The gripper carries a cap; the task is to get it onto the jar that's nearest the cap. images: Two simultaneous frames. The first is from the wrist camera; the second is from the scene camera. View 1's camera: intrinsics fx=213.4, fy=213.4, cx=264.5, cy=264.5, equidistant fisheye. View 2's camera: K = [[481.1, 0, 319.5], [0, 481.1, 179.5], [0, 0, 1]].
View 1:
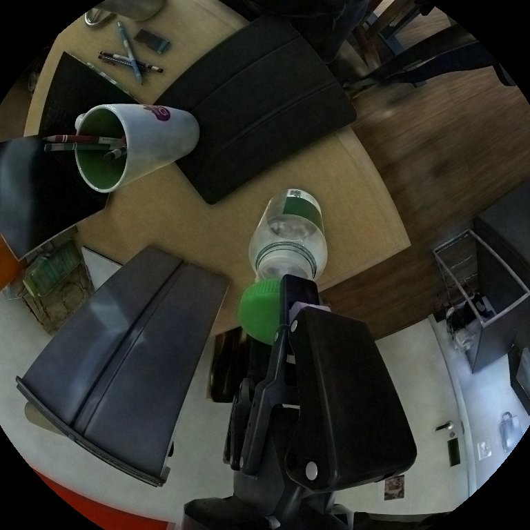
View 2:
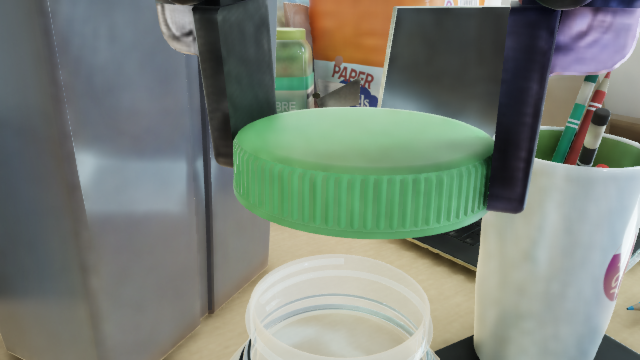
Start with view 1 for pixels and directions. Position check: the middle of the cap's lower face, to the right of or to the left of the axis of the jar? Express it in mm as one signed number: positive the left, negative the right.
-2.1

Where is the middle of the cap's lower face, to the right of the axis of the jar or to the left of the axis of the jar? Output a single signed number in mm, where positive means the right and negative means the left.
2.1

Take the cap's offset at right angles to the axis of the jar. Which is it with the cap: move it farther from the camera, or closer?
Move it farther from the camera, 4.7 mm.

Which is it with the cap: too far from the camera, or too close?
Too close to the camera, 4.7 mm.

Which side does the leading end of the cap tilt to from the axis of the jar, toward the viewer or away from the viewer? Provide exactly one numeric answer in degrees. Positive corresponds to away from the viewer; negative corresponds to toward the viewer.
0
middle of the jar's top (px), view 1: [283, 284]
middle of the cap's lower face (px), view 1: [281, 311]
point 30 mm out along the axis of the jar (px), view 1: [279, 310]
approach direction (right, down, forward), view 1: [0.17, -0.58, 0.80]
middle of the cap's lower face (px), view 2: [361, 181]
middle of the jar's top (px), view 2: [339, 297]
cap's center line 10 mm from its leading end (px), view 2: [363, 140]
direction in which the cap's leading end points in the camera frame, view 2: [-0.01, 0.94, 0.34]
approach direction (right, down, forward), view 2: [-0.01, 0.93, 0.36]
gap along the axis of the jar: 34.3 mm
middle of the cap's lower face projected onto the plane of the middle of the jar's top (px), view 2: [356, 304]
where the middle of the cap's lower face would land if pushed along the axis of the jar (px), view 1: [286, 280]

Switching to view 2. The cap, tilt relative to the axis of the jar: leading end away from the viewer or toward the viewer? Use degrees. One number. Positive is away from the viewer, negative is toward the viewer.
-1
